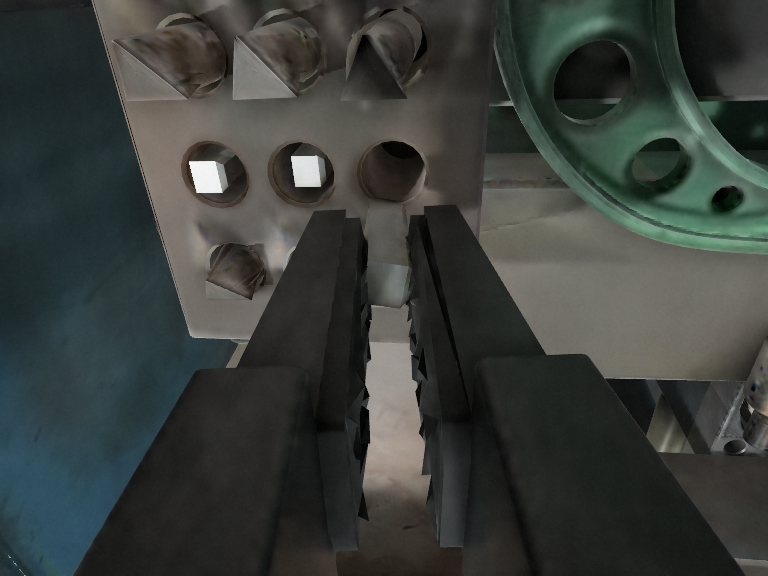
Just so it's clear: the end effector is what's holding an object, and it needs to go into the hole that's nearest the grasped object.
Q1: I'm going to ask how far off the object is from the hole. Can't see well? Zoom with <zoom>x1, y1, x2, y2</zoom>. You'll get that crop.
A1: <zoom>250, 80, 470, 300</zoom>
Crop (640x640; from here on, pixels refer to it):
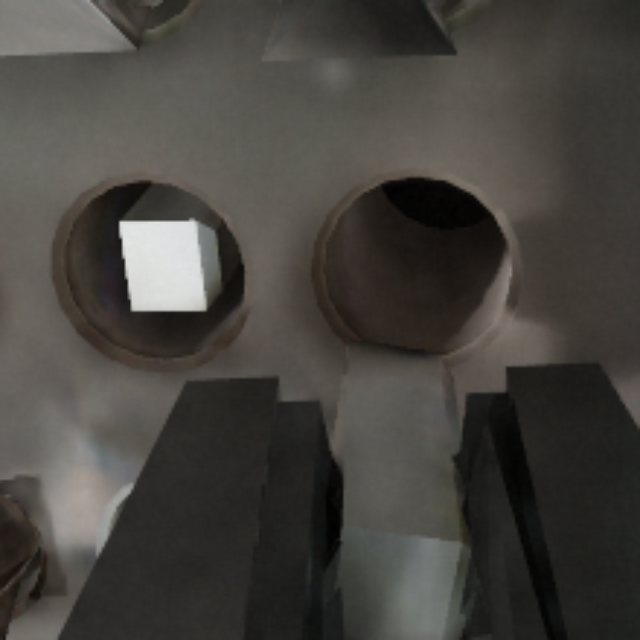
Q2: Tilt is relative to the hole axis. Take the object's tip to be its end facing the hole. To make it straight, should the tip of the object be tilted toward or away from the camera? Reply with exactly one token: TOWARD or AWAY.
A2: TOWARD
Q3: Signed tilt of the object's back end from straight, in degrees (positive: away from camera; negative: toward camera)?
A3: -4°
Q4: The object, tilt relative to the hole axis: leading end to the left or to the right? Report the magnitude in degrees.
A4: left, 6 degrees
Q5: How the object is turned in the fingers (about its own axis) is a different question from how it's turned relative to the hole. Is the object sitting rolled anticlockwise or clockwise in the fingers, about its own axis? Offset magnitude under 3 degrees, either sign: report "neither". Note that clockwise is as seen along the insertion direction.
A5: clockwise
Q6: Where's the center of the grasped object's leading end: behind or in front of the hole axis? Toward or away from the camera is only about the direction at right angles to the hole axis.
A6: behind
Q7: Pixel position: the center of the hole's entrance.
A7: [416, 273]
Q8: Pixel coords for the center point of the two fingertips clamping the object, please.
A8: [397, 531]
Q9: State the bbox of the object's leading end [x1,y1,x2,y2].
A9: [333, 338, 455, 453]
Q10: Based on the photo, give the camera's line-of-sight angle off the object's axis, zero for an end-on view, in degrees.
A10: 21 degrees
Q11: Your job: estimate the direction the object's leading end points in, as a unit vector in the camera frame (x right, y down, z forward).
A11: [-0.01, -0.48, 0.87]
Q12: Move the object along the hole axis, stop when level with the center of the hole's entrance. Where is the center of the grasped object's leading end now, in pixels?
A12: [413, 317]
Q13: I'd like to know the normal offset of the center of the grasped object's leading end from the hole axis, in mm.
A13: 2.8 mm
